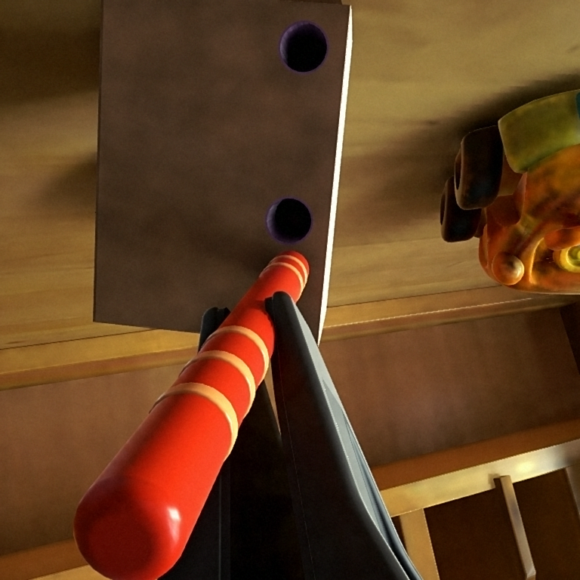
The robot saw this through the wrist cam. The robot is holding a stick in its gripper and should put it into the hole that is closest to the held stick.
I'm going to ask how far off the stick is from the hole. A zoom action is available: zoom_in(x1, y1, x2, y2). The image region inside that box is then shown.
zoom_in(190, 200, 380, 390)
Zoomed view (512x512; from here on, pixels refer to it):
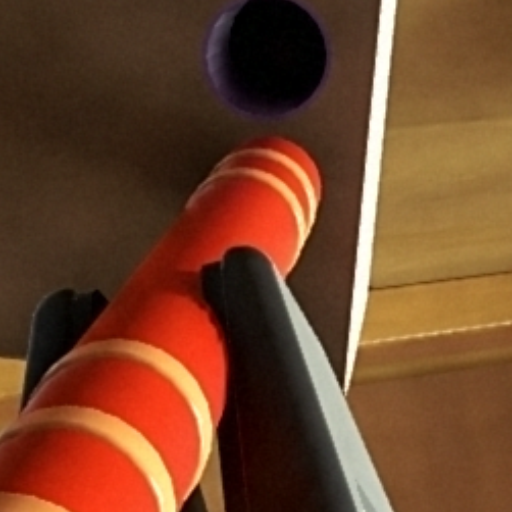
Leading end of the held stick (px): (271, 183)
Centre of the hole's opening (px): (266, 56)
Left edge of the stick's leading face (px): (220, 182)
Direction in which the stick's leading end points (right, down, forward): [0.12, -0.23, 0.97]
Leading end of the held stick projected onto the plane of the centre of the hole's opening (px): (274, 179)
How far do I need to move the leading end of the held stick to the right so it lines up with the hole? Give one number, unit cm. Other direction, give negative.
-0.06
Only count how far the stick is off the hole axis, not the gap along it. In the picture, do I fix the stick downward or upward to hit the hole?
Fix it upward in the picture.
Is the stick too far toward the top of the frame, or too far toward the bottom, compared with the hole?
Too far toward the bottom
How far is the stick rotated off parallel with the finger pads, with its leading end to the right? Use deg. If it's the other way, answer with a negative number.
0
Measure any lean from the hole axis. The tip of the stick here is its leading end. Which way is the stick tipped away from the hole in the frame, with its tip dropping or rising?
rising
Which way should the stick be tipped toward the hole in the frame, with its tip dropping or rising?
dropping
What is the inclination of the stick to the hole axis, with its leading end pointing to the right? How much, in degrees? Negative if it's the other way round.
1
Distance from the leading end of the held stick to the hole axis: 0.88 cm
